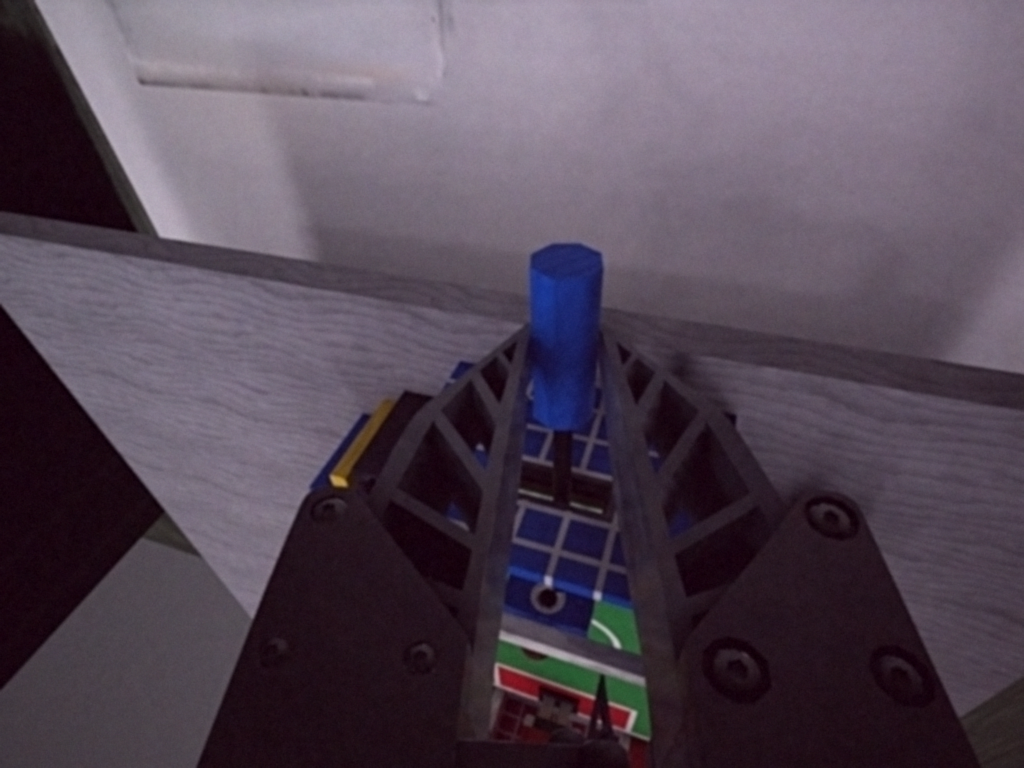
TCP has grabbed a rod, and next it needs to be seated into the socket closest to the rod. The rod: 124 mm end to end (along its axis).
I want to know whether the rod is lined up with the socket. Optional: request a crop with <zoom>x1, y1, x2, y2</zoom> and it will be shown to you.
<zoom>490, 560, 590, 660</zoom>
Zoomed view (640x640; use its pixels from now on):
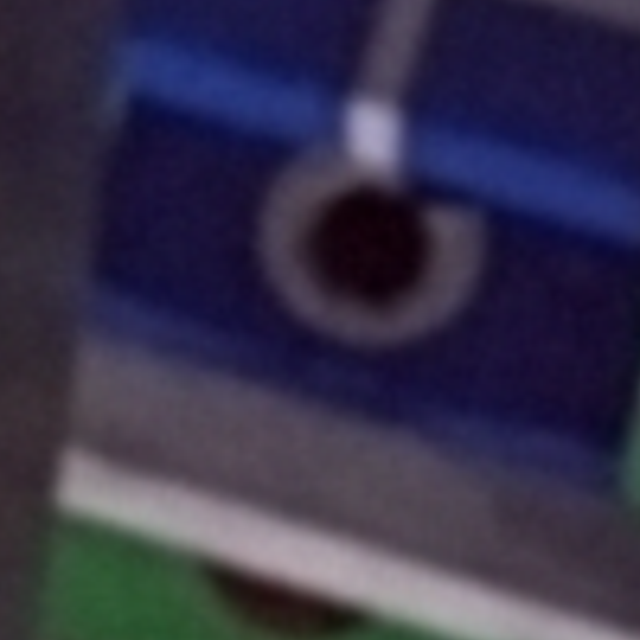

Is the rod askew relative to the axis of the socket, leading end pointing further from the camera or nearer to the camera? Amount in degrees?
Hard to tell from this view: probably between 21 deg nearer and 13 deg further. A closer look or another angle would help.

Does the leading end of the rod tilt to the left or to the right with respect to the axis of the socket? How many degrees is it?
Can't tell exactly from this view: somewhere between 12 deg left and 23 deg right. I'd look again from closer, or from another side.

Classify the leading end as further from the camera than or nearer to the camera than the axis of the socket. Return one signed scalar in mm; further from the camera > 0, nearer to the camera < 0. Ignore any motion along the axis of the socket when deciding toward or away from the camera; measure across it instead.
-1.8

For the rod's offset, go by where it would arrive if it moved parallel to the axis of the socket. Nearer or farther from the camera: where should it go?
farther

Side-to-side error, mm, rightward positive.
3.9 mm
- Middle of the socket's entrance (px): (372, 235)
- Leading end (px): (446, 188)
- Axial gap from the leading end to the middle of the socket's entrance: 9.3 mm
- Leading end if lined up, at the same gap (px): (374, 151)
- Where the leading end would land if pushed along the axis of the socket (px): (443, 271)
